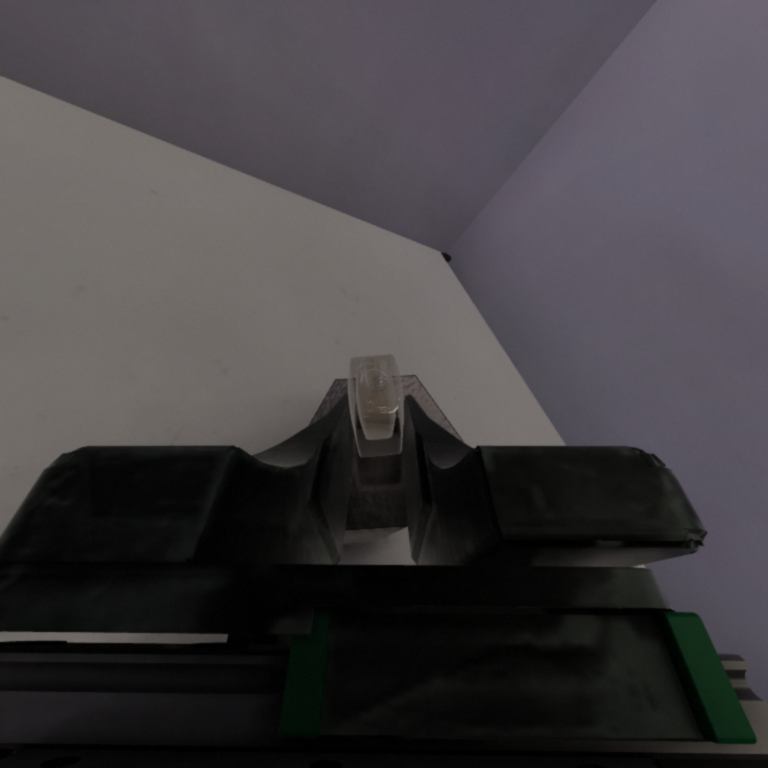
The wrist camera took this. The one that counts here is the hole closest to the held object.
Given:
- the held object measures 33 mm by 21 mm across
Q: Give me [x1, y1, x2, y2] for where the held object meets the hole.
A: [280, 350, 460, 530]
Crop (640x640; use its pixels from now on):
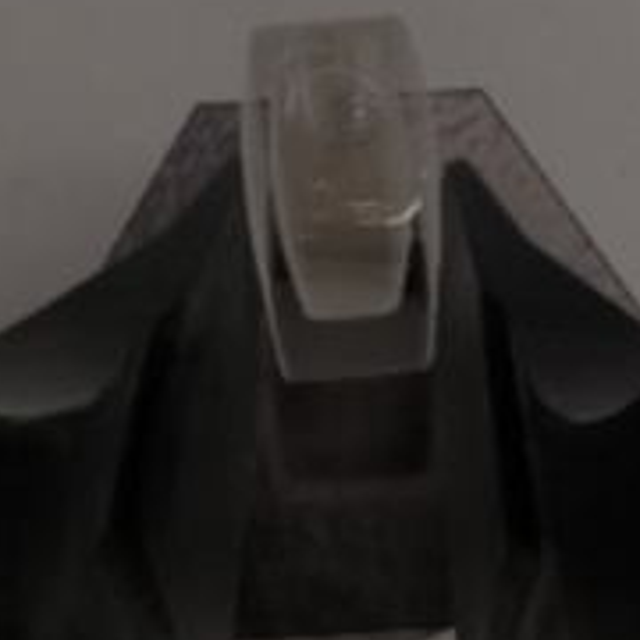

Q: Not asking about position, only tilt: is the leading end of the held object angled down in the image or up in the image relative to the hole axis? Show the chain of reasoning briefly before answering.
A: Leading end at (347, 261)
30 mm back along its center line: (338, 142)
If it were straight, that would be at (345, 210)
The difference has a component of 70.1 px up in the image
At about 8.8 px/mm, that's 70.1 / 8.8 = 8.0 mm
Its back end leans asin(8.0 / 30) = 15° that way, so its leading end points down in the image
Answer: down

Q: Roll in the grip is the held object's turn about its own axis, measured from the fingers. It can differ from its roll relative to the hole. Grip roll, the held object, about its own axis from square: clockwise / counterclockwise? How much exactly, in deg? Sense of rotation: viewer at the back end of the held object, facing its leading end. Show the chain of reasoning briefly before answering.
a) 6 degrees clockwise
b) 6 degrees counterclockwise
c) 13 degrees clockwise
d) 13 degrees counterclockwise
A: Across its leading end, its midline runs from (268, 268) to (425, 254)
Square in the fingers, that would run from (268, 261) to (425, 261)
So it's rolled about 6° counterclockwise
Answer: b

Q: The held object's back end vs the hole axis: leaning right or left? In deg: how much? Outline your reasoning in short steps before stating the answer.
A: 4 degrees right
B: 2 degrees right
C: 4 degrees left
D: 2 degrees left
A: Leading end at (347, 261)
30 mm back along its center line: (338, 142)
If it were straight, that would be at (345, 210)
The difference has a component of 7.8 px left
At about 9.09 px/mm, that's 7.8 / 9.09 = 0.9 mm
Its back end leans asin(0.9 / 30) = 2° that way, so its leading end points right
Answer: D

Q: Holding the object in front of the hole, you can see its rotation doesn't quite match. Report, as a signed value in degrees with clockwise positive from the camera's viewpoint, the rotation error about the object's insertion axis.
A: -2 degrees

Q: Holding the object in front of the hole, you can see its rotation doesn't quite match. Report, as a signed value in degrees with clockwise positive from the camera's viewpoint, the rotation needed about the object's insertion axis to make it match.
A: +2 degrees

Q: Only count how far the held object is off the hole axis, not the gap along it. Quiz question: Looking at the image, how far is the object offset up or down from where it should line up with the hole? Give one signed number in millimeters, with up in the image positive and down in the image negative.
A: +10.5 mm

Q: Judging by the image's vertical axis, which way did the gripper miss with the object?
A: Up
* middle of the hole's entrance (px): (353, 345)
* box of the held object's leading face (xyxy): [263, 149, 441, 388]
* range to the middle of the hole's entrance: 15.7 cm
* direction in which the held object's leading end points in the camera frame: [0.02, 0.54, 0.84]
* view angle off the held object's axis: 26 degrees

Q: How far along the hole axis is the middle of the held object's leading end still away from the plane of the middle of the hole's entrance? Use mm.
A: Hard to tell when looking along the axis: roughly 0 to 15 mm. A side view would settle it.
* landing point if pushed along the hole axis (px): (347, 267)
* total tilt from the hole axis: 15 degrees
